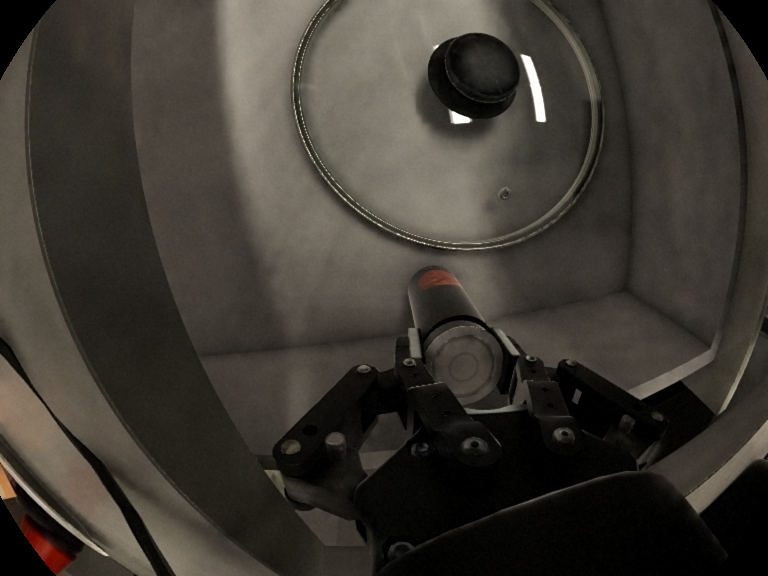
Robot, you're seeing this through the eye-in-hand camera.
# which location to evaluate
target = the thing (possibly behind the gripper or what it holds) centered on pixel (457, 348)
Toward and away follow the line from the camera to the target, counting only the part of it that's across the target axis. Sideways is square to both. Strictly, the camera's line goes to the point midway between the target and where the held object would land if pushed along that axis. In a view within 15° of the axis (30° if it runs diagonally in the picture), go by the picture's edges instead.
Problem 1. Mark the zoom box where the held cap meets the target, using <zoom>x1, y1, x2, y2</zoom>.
<zoom>390, 280, 520, 410</zoom>
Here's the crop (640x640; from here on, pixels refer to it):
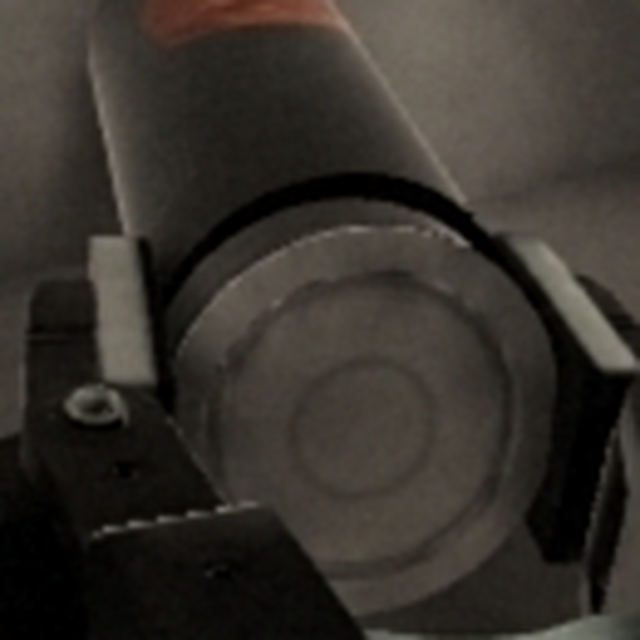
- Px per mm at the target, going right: 9.2
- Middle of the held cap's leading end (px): (337, 388)
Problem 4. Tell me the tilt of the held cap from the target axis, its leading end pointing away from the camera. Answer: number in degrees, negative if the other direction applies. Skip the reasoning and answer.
15
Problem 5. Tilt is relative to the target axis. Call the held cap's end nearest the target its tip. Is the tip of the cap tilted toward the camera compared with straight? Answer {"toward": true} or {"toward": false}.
{"toward": false}
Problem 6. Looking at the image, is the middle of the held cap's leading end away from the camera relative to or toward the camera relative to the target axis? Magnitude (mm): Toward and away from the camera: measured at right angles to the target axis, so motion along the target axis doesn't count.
0.1 mm away
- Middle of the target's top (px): (333, 337)
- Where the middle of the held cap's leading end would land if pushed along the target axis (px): (319, 344)
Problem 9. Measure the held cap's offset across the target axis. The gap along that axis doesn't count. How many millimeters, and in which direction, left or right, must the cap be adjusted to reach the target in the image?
1.7 mm, right
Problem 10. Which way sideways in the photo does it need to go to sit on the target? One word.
right
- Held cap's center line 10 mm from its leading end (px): (358, 420)
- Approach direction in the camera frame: [-0.01, -0.36, 0.93]
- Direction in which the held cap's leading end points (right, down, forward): [0.03, -0.09, 1.00]
